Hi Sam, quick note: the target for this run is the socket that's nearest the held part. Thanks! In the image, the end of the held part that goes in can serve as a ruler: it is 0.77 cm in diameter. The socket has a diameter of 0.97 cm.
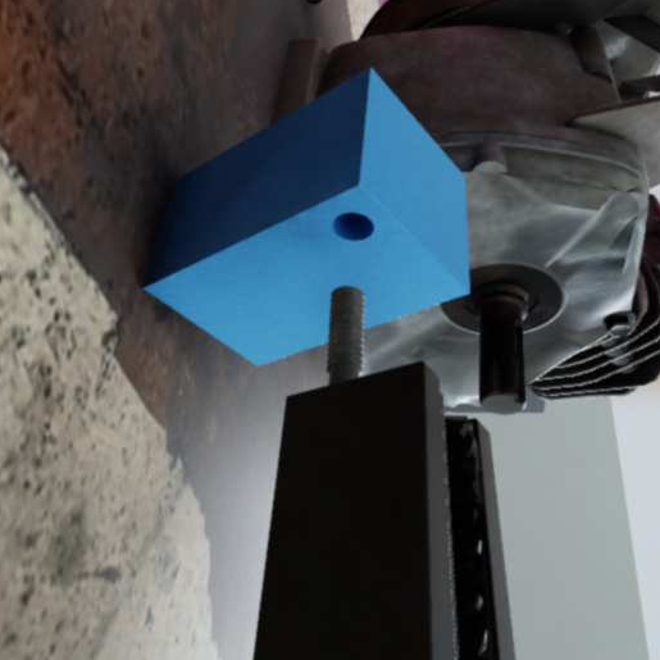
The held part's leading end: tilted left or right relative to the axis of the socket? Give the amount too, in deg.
2° left

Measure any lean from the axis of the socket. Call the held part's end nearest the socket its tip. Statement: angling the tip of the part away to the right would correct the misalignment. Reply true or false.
true

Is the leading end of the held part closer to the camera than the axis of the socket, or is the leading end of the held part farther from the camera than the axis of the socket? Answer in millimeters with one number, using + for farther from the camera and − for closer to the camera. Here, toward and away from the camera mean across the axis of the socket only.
8.6

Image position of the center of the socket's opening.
[353, 227]

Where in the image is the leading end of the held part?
[347, 296]

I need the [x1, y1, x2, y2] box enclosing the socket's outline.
[332, 212, 374, 240]

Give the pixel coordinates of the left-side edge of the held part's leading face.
[330, 295]

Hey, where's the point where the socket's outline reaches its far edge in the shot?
[351, 240]

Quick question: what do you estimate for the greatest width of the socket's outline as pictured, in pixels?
42

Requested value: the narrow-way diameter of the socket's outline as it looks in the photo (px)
28

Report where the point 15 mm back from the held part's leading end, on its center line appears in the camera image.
[345, 352]

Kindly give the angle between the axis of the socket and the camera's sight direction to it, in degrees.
49

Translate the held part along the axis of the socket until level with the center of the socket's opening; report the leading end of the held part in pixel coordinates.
[352, 250]
